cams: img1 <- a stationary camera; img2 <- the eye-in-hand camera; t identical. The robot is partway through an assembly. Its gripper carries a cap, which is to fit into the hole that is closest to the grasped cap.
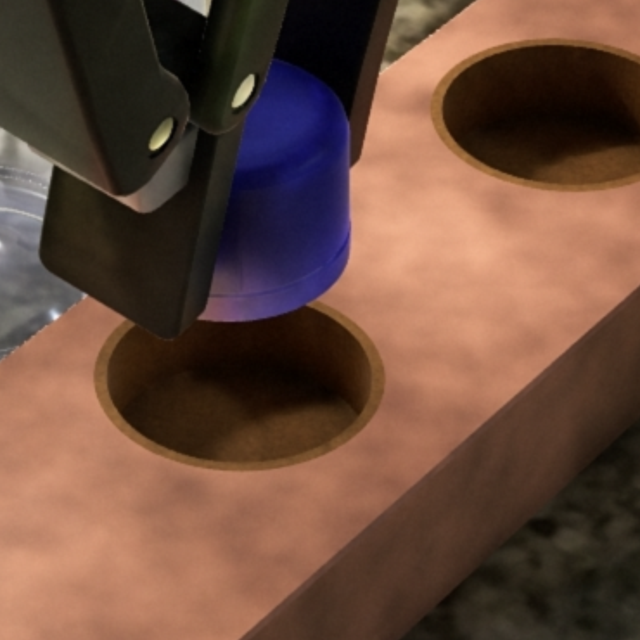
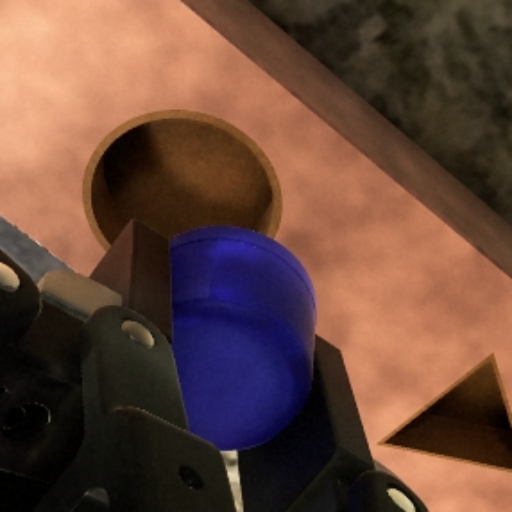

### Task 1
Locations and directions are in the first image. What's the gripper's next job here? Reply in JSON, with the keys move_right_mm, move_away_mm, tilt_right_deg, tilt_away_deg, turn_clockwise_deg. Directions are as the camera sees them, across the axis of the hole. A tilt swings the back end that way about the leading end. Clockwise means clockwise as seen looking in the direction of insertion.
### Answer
{"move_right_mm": 1.4, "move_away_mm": 11.7, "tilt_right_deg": 1, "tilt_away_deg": 0, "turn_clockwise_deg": 0}
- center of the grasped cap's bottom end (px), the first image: (229, 248)
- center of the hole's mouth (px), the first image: (239, 375)
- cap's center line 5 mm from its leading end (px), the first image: (229, 217)
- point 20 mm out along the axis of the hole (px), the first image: (240, 259)
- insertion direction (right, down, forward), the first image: [0.02, 0.79, 0.61]
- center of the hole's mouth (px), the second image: (181, 202)
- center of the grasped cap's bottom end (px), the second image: (225, 302)
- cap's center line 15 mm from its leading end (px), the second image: (216, 357)
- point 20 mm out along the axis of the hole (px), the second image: (167, 256)
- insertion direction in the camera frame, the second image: [0.10, -0.44, 0.89]
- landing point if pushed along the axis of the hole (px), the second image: (240, 213)
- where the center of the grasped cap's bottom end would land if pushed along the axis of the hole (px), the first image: (228, 431)
